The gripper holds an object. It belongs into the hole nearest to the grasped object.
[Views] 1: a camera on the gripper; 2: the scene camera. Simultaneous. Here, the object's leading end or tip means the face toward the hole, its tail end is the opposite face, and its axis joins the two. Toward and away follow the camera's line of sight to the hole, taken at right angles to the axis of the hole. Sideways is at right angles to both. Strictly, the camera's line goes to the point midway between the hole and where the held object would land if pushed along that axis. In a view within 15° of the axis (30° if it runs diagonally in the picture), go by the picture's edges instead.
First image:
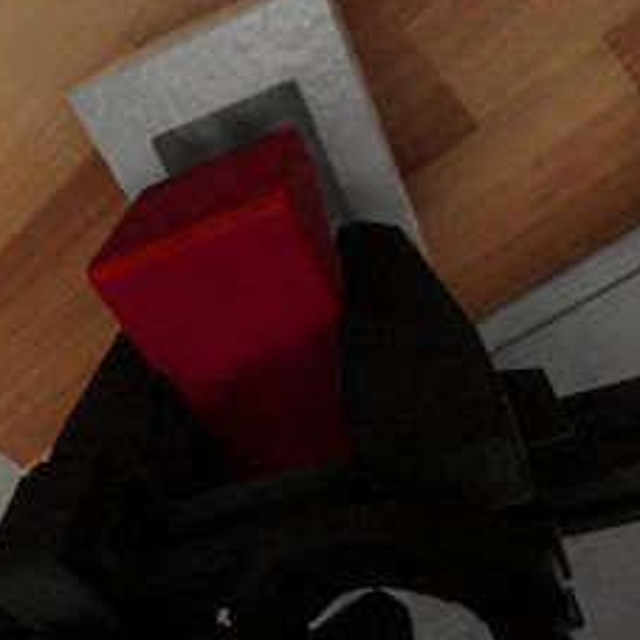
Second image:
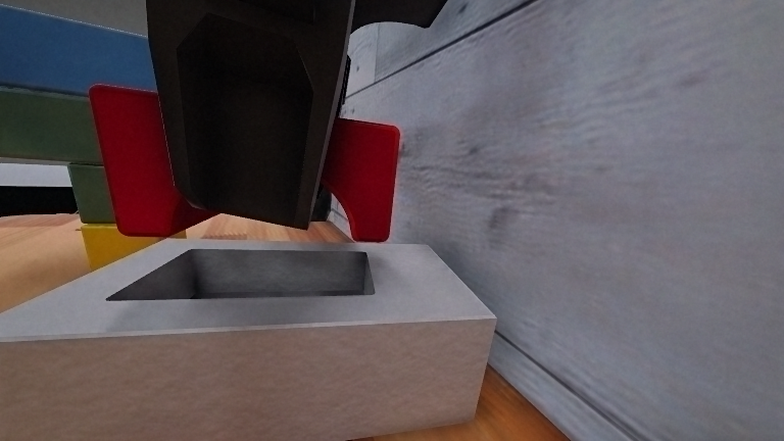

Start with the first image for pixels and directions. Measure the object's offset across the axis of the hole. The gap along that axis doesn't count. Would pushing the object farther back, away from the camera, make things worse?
Yes

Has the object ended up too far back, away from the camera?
Yes

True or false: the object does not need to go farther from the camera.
True

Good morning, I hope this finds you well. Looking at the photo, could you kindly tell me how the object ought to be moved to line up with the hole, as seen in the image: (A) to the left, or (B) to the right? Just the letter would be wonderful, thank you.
A

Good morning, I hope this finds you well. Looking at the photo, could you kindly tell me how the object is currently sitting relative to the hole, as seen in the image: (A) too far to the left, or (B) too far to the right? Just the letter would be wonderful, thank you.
B

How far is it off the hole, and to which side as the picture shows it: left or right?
2.1 mm to the right
